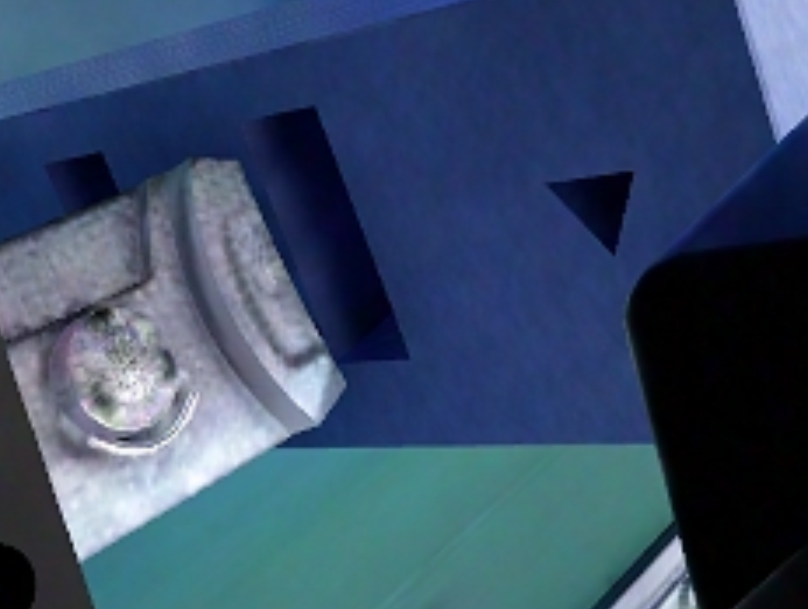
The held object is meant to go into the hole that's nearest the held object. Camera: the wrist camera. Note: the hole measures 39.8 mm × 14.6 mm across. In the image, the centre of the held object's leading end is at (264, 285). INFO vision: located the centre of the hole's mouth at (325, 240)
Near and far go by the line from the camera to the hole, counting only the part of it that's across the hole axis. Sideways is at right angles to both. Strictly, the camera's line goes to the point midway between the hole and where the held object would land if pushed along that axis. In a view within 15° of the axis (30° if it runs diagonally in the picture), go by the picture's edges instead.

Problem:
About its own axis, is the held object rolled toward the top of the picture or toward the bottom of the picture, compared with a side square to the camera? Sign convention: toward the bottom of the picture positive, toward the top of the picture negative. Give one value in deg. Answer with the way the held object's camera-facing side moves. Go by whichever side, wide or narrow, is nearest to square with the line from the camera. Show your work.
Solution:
Across its leading end, its midline runs from (202, 158) to (326, 412)
Square to the camera, that would run from (201, 159) to (327, 412)
So it's rolled about 1° toward the bottom of the picture
Answer: 1
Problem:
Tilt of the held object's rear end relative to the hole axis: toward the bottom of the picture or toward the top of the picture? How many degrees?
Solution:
9° up
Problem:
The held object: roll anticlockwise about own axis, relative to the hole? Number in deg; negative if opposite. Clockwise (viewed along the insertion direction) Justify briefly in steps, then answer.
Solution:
Across its leading end, its midline runs from (202, 158) to (326, 412)
Matched to the hole, that would run from (223, 151) to (304, 415)
So it's rolled about 14° anticlockwise
Answer: 14
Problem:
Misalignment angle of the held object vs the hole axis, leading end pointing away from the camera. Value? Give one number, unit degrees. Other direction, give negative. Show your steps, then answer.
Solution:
If it were straight, the held object would be seen about 47° from end-on
It's seen about 52° from end-on
Its rear end leans 52 - 47 = 5° further from the camera, so its leading end points nearer to the camera
Answer: -5
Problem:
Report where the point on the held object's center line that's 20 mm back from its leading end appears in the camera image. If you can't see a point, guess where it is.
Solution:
(155, 340)
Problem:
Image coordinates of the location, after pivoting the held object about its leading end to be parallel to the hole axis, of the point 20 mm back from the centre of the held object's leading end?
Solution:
(174, 355)
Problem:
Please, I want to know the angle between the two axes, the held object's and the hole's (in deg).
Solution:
10
